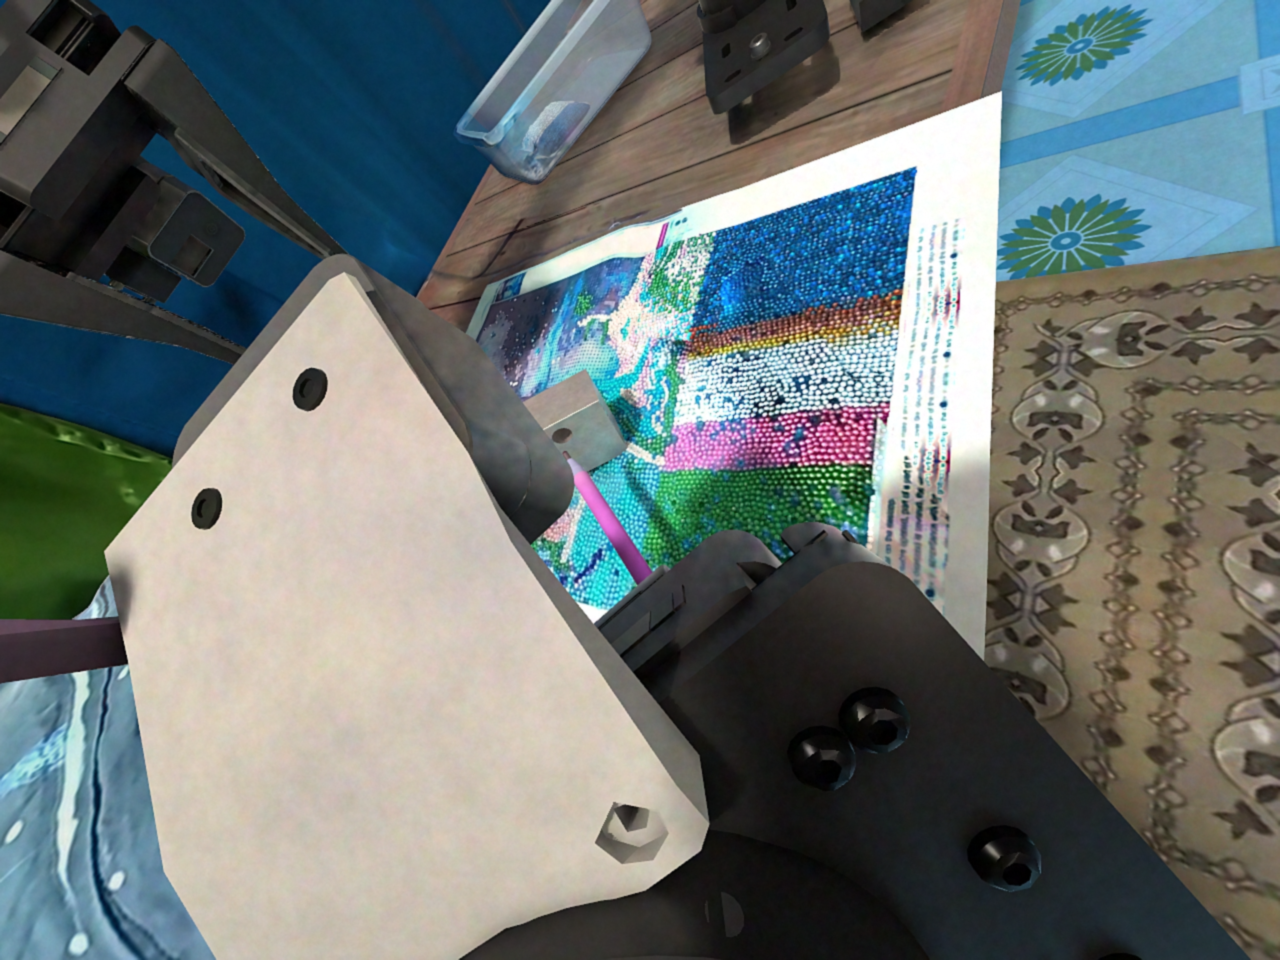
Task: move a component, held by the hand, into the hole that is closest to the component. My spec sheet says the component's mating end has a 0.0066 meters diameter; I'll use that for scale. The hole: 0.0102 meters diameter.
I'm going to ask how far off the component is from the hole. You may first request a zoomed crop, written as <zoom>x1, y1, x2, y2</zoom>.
<zoom>480, 410, 610, 540</zoom>
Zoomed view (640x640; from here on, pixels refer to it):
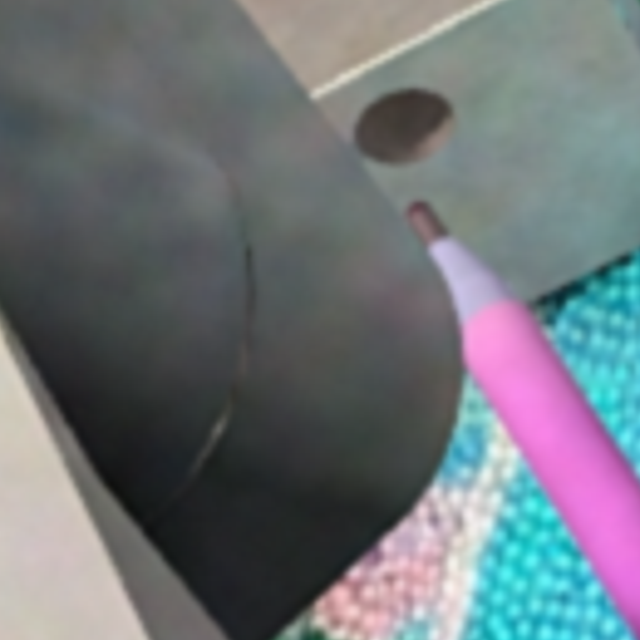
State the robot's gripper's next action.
Tilt the component's rear end 11° left, pivoting on its leading end. Shift the component 0.13 cm right and 0.81 cm farther from the camera. Then push it straight in.
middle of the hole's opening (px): (405, 127)
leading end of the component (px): (416, 210)
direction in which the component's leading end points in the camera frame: [-0.50, -0.67, 0.55]
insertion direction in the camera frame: [-0.32, -0.74, 0.59]
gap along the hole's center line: 1.87 cm
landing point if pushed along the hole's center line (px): (373, 73)
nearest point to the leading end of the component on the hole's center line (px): (448, 262)
